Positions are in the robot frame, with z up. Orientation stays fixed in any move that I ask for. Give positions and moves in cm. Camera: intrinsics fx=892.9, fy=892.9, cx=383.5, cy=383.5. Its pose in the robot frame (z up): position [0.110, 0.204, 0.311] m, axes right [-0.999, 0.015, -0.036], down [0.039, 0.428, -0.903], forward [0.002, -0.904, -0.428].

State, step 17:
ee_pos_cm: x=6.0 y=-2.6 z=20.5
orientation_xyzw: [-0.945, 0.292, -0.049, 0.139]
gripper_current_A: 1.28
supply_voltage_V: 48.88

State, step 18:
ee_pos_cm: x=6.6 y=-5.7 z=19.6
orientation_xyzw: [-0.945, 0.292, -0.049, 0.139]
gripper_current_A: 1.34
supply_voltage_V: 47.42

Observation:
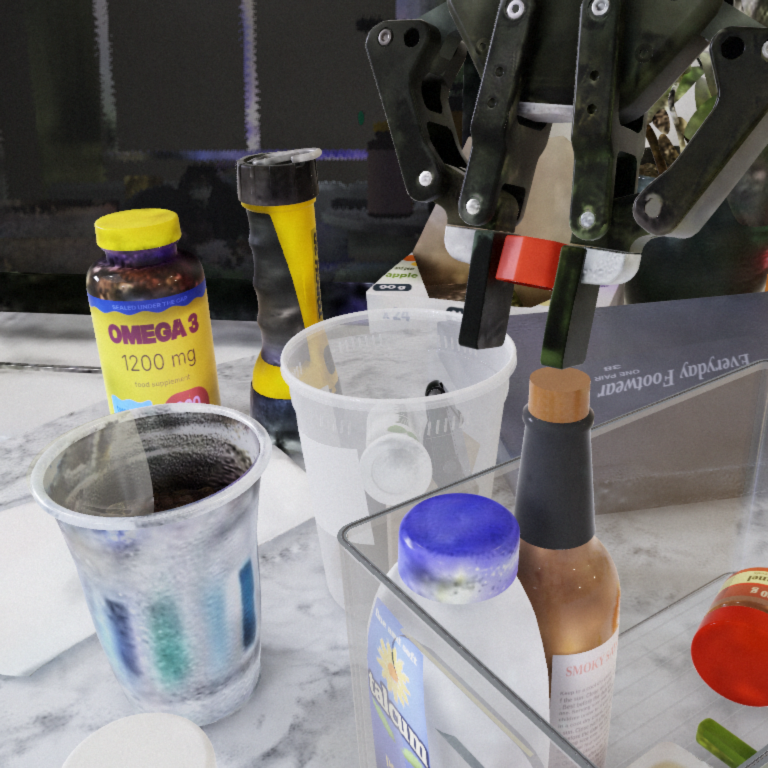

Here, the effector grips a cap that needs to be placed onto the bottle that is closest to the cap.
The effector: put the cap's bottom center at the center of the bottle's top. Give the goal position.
x=5.5 y=-6.1 z=16.1
